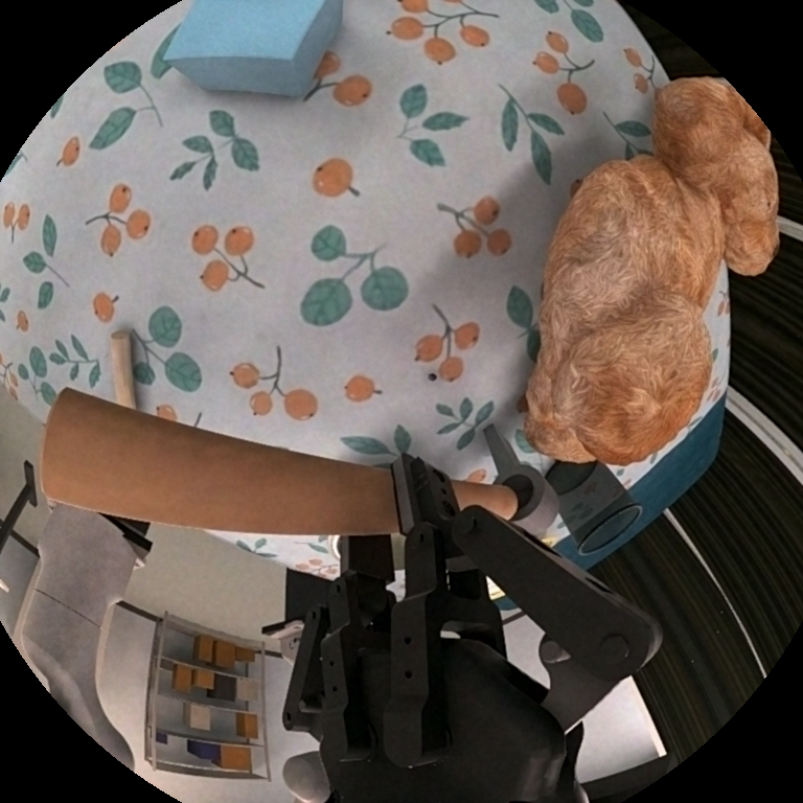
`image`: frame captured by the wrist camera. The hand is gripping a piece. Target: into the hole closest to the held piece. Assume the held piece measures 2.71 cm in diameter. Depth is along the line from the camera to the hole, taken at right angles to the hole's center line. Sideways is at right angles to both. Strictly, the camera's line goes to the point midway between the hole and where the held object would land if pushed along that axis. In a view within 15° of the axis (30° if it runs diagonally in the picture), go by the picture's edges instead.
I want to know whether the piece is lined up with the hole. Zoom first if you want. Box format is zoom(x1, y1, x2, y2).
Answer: zoom(410, 400, 580, 570)
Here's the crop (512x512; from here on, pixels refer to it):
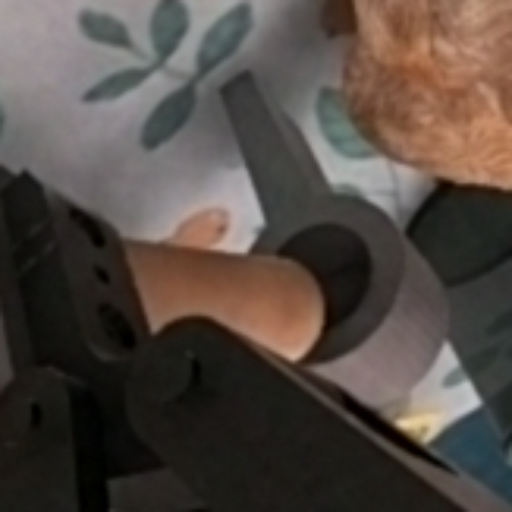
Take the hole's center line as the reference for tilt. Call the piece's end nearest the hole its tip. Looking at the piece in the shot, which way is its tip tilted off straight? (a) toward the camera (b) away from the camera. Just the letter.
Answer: b
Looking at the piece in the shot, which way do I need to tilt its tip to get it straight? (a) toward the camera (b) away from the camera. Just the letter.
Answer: a
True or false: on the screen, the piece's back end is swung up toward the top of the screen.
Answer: False
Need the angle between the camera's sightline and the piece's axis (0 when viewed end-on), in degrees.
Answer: 22
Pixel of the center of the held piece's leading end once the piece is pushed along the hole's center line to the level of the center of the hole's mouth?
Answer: (290, 325)
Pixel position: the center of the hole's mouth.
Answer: (316, 277)
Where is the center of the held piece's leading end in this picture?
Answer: (273, 312)
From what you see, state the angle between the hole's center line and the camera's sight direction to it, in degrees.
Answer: 33
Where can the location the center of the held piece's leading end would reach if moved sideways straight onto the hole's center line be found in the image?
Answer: (300, 262)
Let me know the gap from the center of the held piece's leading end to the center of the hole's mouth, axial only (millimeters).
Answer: 10.6
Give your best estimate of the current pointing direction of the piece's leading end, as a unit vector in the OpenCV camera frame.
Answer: [0.64, 0.27, 0.72]
